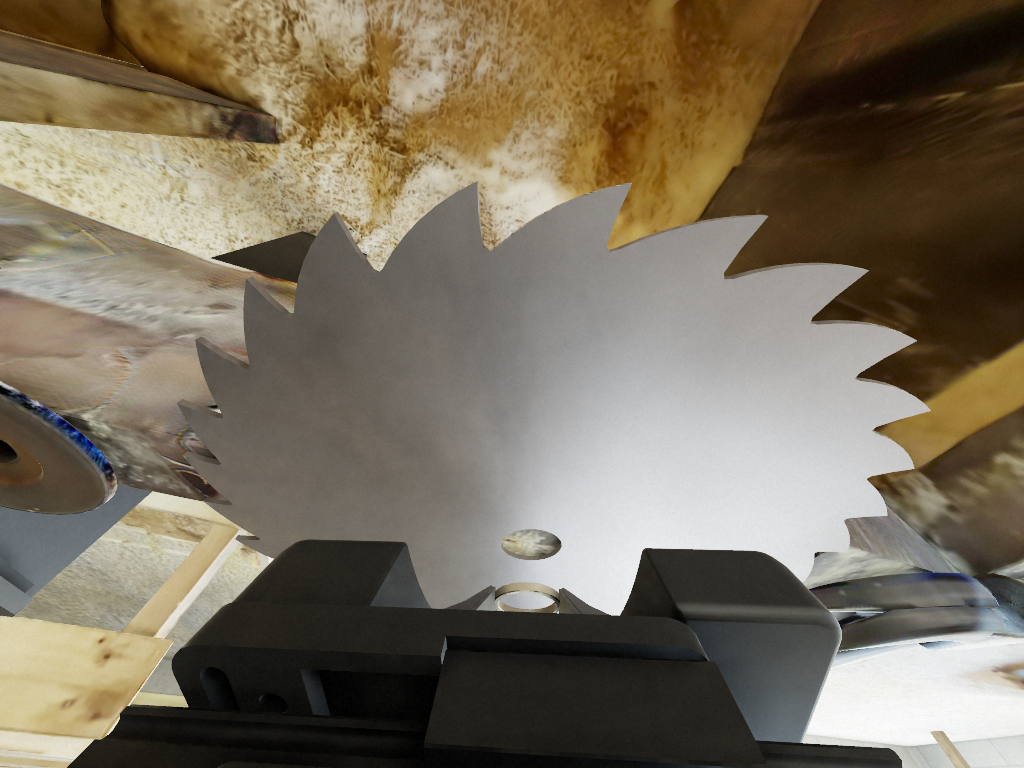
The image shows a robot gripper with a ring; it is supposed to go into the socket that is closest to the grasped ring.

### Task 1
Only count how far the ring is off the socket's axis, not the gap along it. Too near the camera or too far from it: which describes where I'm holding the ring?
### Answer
Too far from it.

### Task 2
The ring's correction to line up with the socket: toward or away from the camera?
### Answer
Toward

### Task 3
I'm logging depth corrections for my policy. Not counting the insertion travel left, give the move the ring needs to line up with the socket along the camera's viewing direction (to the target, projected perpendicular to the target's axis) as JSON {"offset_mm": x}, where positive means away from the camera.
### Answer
{"offset_mm": -3.6}

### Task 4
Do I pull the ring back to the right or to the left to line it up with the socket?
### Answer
right
